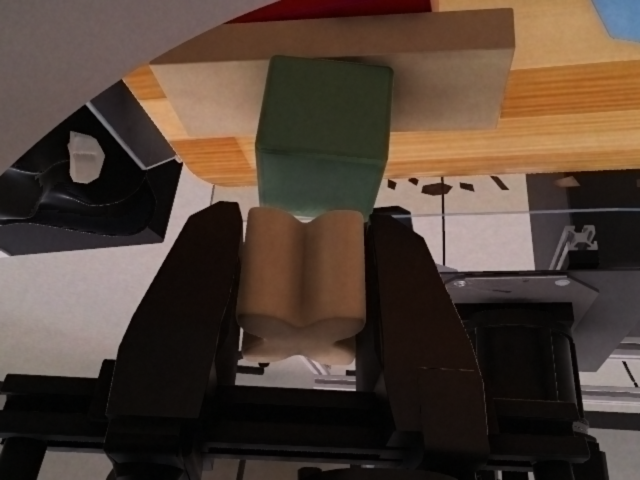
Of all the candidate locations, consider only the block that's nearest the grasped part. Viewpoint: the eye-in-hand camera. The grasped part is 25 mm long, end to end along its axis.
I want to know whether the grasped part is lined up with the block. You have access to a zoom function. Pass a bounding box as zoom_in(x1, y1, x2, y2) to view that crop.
zoom_in(210, 90, 530, 410)
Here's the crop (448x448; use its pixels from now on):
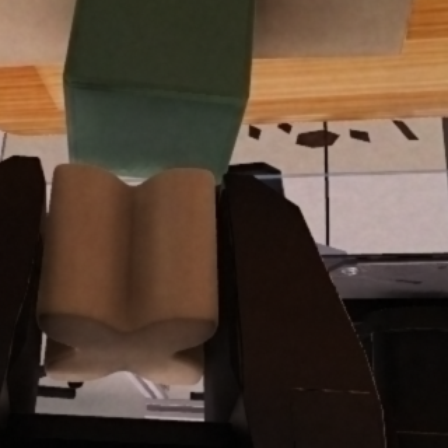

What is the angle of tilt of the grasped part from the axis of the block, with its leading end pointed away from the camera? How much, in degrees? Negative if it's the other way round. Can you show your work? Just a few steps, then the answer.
If it were straight, the grasped part would be seen about 63° from end-on
It's seen about 56° from end-on
Its rear end leans 63 - 56 = 7° nearer to the camera, so its leading end points further from the camera
Answer: 7

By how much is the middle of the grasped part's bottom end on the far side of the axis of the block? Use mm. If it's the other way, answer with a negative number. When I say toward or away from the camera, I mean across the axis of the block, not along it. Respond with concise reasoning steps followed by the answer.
Leading end at (132, 208), block at (149, 141)
Gap along the axis ≈ 13.2 mm
Pushed straight on, it lands at (140, 140)
Its miss has a component of 0.6 px nearer to the camera
Scale that way ≈ 3.15 px/mm
Offset = 0.6 / 3.15 = 0.2 mm
Answer: -0.2

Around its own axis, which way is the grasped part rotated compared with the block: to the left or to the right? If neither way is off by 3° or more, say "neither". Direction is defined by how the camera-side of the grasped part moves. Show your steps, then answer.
Across its leading end, its midline runs from (56, 204) to (207, 212)
Matched to the block, that would run from (56, 204) to (207, 213)
So it's rolled about 1° to the left
Answer: neither

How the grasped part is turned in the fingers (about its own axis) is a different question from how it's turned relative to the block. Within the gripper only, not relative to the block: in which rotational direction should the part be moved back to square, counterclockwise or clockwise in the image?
Clockwise

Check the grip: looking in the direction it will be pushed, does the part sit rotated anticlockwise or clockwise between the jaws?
It sits rotated anticlockwise between the jaws.

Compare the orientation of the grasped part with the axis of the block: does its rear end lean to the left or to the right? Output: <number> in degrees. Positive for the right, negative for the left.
3

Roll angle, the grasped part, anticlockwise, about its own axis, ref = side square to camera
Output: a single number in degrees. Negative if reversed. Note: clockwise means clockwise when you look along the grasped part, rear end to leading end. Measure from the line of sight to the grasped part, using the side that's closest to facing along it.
0

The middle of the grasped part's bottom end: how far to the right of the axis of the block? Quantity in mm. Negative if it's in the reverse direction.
-1.6

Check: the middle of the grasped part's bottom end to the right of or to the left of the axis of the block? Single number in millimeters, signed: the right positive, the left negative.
-1.6
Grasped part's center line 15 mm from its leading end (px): (128, 291)
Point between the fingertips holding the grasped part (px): (131, 212)
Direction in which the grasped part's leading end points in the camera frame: [0.02, -0.83, 0.56]
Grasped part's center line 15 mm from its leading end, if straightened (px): (121, 296)
